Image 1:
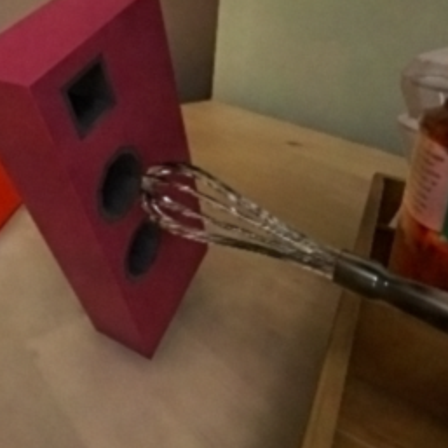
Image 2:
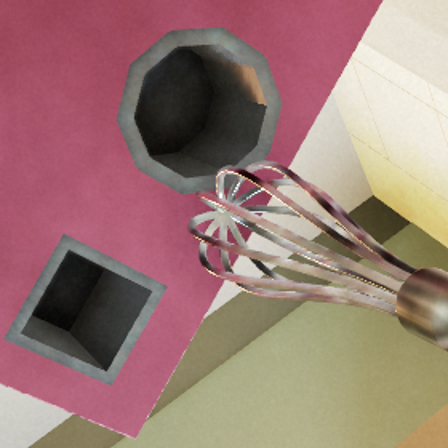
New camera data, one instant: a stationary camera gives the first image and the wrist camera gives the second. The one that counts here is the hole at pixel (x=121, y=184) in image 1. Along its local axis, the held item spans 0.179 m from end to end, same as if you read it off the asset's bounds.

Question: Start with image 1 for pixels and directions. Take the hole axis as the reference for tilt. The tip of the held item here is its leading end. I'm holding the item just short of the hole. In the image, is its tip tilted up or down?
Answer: Up
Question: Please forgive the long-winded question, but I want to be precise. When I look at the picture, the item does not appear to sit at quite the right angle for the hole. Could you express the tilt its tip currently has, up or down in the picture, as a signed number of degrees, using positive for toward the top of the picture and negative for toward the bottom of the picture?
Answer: +5°
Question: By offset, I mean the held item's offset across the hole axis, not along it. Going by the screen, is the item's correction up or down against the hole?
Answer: The correction is down on the screen.
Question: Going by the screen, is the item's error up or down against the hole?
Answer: The error is up on the screen.
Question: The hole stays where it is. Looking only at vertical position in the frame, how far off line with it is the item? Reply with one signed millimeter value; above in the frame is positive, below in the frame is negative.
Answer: +2.8 mm
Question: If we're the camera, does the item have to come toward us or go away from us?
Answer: away from us
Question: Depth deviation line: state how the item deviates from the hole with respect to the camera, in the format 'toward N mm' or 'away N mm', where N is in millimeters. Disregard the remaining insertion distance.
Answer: toward 13.4 mm
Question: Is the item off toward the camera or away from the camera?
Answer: toward the camera
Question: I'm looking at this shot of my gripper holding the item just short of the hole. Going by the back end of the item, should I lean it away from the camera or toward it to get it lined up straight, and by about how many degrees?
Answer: Away from the camera, 2°
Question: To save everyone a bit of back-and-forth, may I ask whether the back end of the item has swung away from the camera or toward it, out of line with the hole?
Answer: Toward
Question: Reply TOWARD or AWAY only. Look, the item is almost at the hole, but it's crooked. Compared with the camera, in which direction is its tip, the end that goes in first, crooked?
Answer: AWAY
